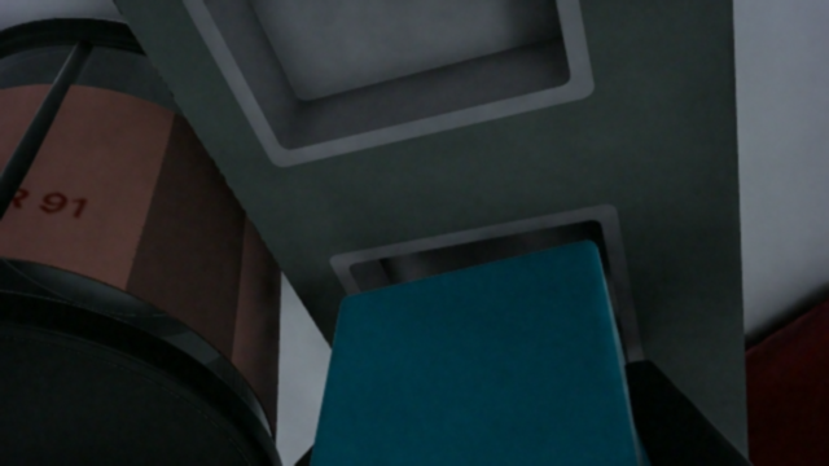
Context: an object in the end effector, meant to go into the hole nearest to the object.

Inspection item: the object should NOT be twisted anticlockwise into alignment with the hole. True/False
True

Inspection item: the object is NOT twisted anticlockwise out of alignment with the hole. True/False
False

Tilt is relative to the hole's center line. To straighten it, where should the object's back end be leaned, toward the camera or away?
It should be leaned away from the camera.

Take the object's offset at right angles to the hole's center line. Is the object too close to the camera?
Yes.

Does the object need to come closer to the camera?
No.

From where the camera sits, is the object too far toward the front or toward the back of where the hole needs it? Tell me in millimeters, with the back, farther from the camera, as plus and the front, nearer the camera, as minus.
-3.2 mm
